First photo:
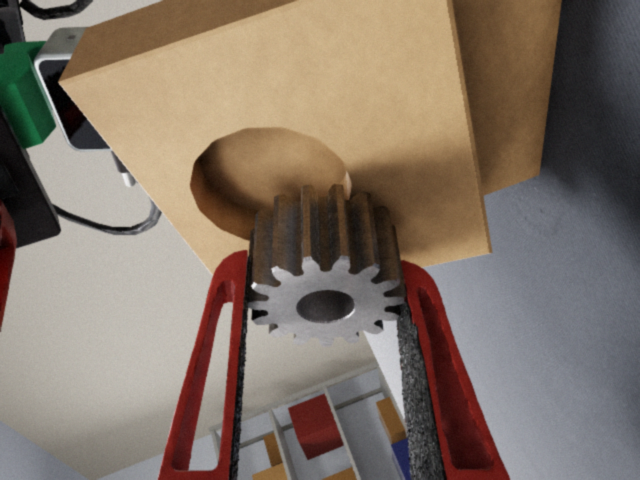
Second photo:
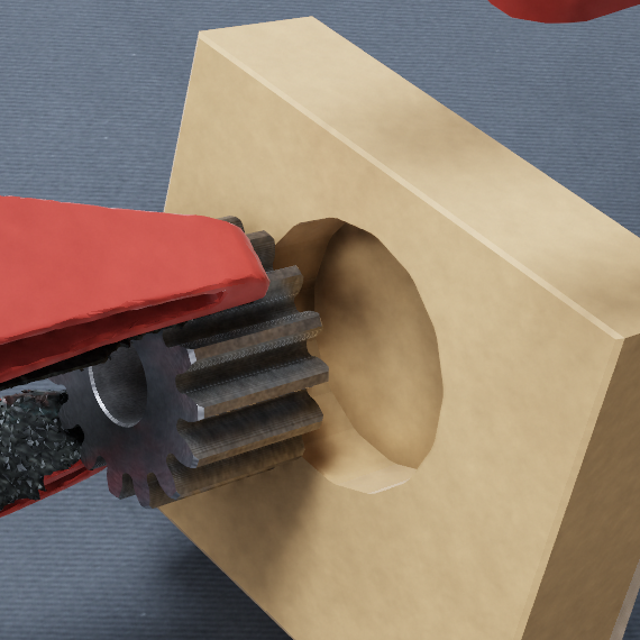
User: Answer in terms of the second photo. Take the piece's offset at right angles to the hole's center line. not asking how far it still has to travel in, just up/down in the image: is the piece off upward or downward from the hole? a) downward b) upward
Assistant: b

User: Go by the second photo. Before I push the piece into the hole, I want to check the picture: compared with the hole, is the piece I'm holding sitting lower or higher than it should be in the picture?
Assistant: higher

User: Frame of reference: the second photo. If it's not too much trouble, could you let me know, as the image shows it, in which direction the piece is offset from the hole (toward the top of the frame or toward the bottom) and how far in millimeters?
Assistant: Toward the top of the frame, 6.3 mm

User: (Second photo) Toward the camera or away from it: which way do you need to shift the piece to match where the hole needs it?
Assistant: Toward
